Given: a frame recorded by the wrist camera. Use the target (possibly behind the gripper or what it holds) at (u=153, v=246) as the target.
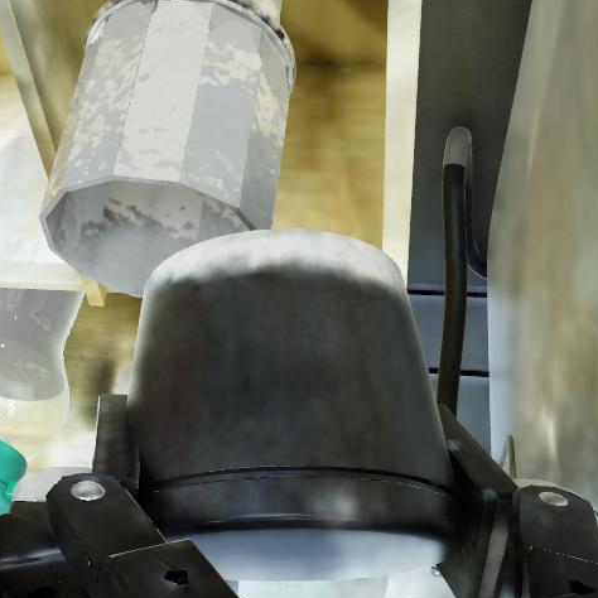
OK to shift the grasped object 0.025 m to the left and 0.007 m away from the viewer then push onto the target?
Not yet. Tilt the grasped object's tail end 8.7° to the left and 2.4° toward the viewer, pivoting on its leading end. Then make that move, and guide it straight on.
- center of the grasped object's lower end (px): [271, 290]
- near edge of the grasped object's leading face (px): [293, 225]
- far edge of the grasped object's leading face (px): [255, 338]
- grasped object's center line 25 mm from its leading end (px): [276, 411]
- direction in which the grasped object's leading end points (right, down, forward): [0.02, -0.90, 0.43]
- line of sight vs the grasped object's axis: 64.2°
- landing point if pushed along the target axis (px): [276, 249]
